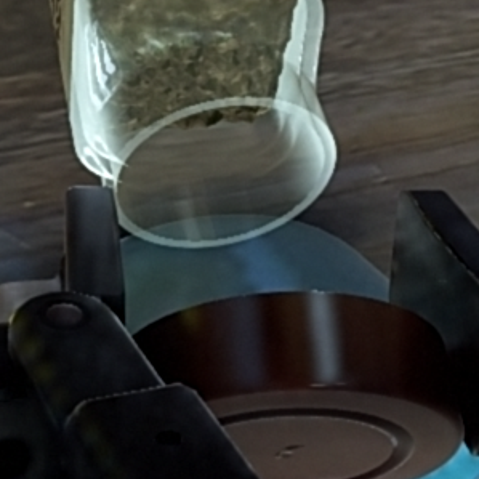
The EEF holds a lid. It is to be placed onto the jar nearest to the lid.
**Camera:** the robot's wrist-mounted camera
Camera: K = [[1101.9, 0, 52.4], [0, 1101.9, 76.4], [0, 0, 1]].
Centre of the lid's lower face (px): (275, 364)
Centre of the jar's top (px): (220, 177)
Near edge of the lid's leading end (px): (253, 291)
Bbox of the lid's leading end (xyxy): [113, 289, 444, 424]
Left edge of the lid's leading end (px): (117, 380)
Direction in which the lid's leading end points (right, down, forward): [0.01, -0.79, 0.62]
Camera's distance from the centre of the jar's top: 18.4 cm
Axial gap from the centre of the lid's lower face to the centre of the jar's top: 37.7 mm
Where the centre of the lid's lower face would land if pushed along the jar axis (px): (216, 154)
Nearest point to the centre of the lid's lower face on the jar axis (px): (278, 385)

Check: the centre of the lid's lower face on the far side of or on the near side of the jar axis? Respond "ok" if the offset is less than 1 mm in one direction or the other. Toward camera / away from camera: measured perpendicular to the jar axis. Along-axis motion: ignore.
Near side

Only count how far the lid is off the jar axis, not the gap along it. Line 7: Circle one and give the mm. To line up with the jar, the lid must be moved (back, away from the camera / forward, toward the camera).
Back, away from the camera, 6.1 mm

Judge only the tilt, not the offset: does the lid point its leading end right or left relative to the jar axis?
Right

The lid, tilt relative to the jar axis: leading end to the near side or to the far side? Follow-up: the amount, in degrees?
4 degrees to the near side

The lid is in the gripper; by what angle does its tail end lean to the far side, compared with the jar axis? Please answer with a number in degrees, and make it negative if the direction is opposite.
4
